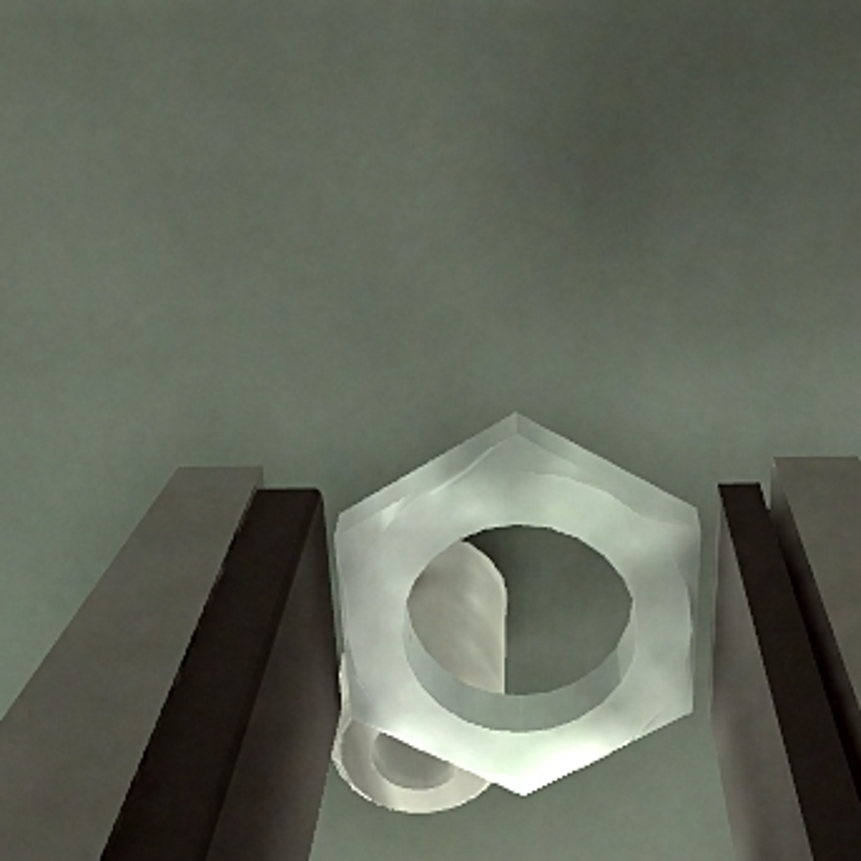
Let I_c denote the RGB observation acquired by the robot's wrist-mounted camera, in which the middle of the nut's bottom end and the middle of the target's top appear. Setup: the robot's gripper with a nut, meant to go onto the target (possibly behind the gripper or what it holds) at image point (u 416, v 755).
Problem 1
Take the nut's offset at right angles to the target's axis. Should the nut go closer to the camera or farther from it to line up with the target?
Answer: Farther
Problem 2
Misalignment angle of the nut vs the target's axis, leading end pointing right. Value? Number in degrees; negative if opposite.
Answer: 0
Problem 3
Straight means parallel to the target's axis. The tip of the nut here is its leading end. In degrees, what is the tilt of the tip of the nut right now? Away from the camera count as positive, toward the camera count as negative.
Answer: +7°
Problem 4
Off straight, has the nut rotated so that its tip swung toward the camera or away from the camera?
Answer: Away from the camera
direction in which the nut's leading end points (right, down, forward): [-0.01, -0.57, 0.82]
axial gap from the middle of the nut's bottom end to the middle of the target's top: 11.1 mm
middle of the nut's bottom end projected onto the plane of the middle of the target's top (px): (520, 483)
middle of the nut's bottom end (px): (519, 597)
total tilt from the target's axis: 7°
